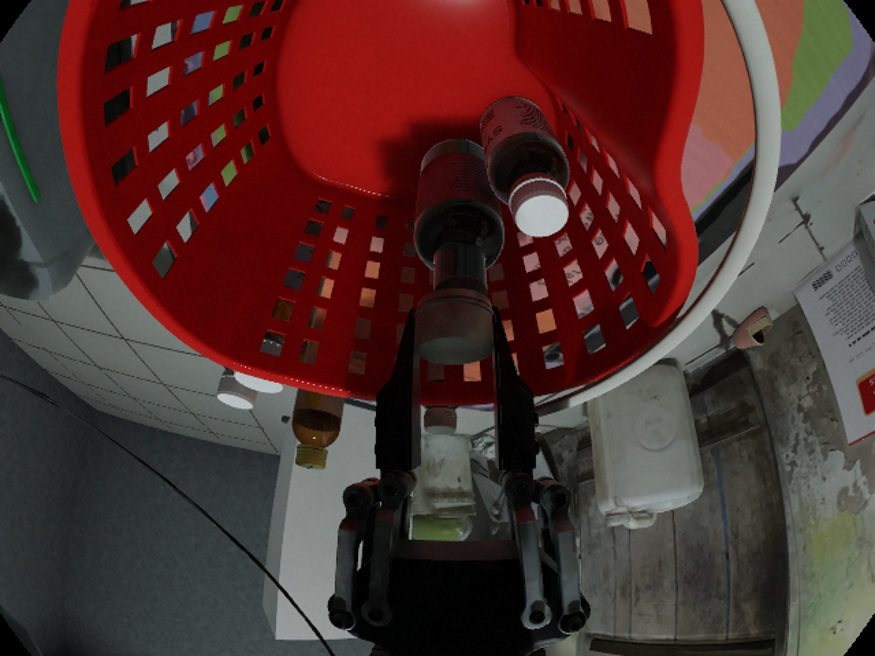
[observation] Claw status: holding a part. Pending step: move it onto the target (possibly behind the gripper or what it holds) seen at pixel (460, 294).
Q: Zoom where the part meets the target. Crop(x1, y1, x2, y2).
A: crop(370, 250, 510, 390)
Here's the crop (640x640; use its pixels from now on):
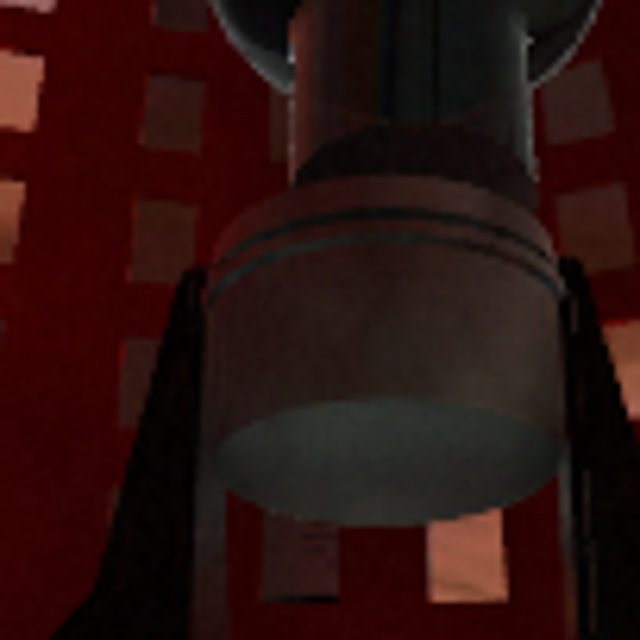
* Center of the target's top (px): (412, 205)
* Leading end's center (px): (383, 260)
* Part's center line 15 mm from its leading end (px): (386, 425)
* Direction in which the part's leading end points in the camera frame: [0.01, -0.90, 0.43]
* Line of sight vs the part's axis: 61°
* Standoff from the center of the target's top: 7 mm
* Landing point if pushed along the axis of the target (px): (383, 194)
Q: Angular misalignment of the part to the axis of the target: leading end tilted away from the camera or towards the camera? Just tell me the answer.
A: Towards
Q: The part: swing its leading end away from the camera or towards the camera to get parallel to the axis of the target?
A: Away
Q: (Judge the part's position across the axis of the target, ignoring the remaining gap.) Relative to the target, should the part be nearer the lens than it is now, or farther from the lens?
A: Farther
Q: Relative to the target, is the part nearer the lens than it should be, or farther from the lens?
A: Nearer
